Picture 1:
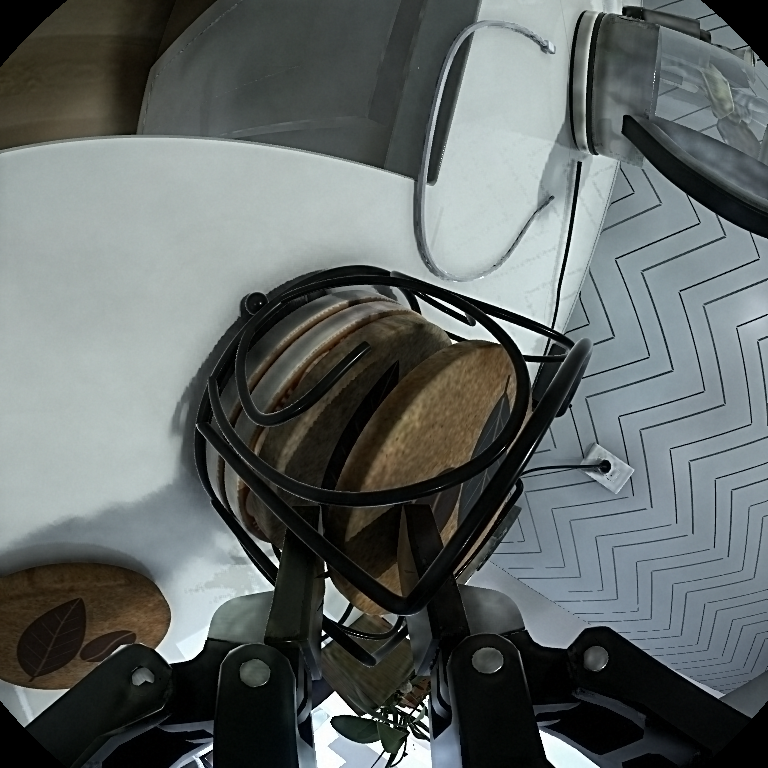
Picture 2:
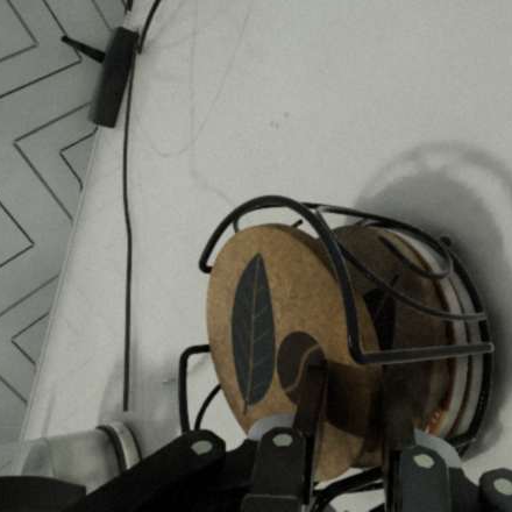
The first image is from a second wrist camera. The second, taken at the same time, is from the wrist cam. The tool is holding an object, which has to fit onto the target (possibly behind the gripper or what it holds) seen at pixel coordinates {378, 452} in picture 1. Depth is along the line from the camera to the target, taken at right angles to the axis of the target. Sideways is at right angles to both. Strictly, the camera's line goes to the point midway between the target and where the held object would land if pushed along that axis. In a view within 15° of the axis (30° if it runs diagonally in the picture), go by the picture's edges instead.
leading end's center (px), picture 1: (444, 484)
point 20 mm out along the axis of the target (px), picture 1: (422, 484)
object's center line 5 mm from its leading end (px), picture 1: (456, 490)
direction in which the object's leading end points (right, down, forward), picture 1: [-0.68, -0.27, 0.68]
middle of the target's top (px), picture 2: (341, 337)
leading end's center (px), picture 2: (287, 342)
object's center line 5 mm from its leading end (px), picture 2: (278, 347)
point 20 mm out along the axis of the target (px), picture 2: (305, 339)
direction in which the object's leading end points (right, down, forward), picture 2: [0.69, -0.07, 0.72]
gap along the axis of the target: 0.0261 m
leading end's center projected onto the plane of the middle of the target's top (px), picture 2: (335, 340)
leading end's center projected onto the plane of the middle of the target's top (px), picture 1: (386, 443)
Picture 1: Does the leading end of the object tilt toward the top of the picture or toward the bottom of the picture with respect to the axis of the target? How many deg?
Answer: down, 5 degrees
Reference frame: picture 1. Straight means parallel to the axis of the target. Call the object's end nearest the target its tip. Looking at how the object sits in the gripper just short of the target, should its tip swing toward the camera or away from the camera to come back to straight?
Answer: Its tip should swing 16° toward the camera.
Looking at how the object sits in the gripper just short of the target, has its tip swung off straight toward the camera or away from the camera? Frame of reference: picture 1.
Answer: Its tip has swung 16° away from the camera.
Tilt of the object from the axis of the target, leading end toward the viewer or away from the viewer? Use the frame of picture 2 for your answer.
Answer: away
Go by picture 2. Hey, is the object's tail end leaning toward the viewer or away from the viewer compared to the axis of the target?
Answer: toward
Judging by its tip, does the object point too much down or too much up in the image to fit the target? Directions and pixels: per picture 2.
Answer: up
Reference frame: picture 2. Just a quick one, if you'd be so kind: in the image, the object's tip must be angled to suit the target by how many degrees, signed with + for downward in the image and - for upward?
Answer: +16°
